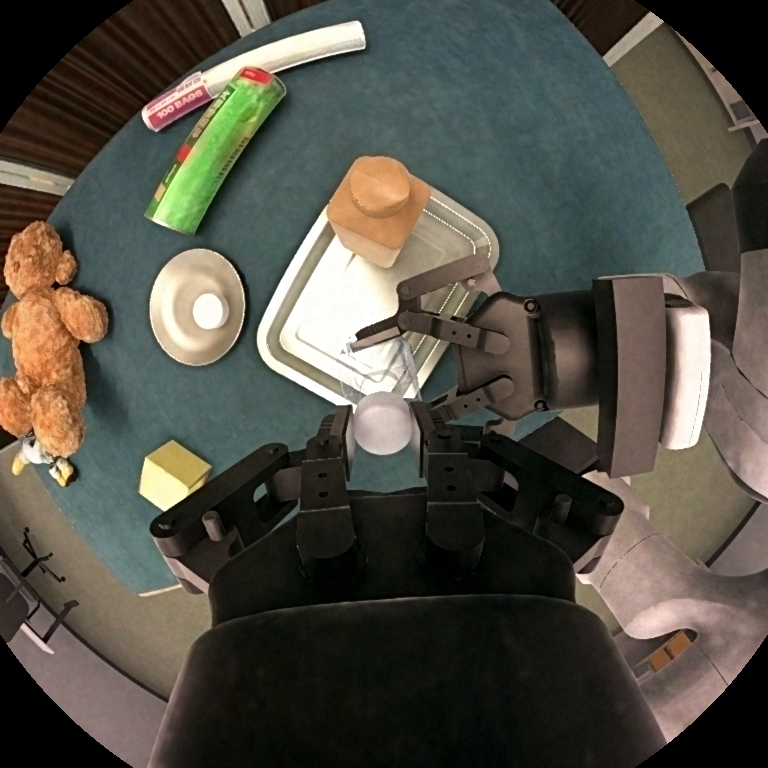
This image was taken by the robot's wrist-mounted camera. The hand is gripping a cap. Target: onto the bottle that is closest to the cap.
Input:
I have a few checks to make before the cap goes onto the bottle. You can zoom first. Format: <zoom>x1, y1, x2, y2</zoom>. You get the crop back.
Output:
<zoom>310, 340, 430, 460</zoom>
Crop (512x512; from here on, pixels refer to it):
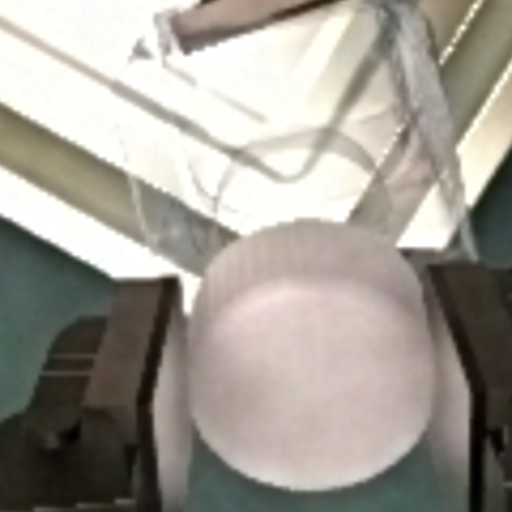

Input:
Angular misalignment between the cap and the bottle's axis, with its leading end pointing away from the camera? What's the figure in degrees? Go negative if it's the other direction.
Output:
-9

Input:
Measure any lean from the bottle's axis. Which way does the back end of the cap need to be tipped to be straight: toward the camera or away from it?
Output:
The back end needs to be tipped toward the camera.

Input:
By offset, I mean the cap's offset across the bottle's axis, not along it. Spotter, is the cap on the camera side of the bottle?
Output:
No

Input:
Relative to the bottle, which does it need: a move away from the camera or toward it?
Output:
toward

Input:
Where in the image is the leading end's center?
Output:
(308, 324)

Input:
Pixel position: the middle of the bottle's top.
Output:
(300, 203)

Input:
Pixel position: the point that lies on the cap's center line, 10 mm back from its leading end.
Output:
(311, 366)

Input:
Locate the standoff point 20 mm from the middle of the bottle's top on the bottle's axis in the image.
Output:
(304, 246)

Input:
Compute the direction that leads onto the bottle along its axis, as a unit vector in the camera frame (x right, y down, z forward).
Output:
[-0.04, -0.26, 0.97]

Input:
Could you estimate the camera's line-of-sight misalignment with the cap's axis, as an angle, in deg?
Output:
29

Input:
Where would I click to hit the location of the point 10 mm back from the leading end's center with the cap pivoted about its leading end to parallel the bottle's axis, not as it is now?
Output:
(311, 355)

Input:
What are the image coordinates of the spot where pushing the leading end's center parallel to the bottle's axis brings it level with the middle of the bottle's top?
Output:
(302, 259)
